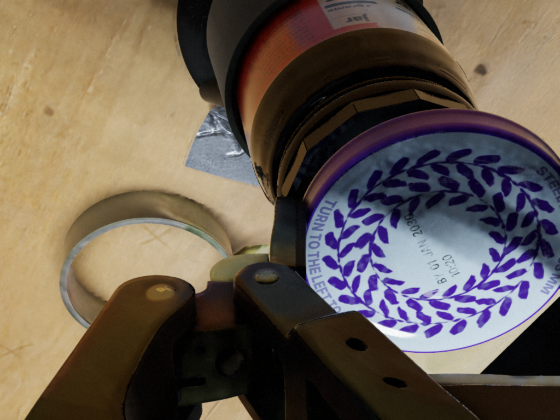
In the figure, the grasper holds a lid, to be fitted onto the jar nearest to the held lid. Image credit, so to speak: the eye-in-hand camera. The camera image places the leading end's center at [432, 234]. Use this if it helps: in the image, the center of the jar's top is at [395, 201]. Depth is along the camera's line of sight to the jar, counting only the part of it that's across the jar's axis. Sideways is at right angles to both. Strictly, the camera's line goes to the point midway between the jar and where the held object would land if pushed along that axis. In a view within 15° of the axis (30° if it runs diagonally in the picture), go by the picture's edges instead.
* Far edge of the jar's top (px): [432, 270]
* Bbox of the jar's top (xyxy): [287, 101, 501, 283]
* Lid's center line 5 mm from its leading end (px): [436, 246]
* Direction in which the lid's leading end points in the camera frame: [0.01, -0.54, 0.84]
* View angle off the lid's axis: 36.5°
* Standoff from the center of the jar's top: 20.3 mm
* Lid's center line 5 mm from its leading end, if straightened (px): [439, 246]
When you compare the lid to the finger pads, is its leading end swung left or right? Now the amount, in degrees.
Left, 0.5°
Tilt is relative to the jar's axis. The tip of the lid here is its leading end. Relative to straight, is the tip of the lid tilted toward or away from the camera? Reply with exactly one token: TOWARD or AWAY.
AWAY
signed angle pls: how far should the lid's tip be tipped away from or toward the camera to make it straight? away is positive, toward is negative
-7.0°
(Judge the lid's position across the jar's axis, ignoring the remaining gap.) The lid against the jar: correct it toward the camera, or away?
away
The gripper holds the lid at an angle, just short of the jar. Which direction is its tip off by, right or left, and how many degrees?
Right, 6.6 degrees
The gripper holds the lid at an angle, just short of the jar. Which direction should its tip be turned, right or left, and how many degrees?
Left, 6.6 degrees
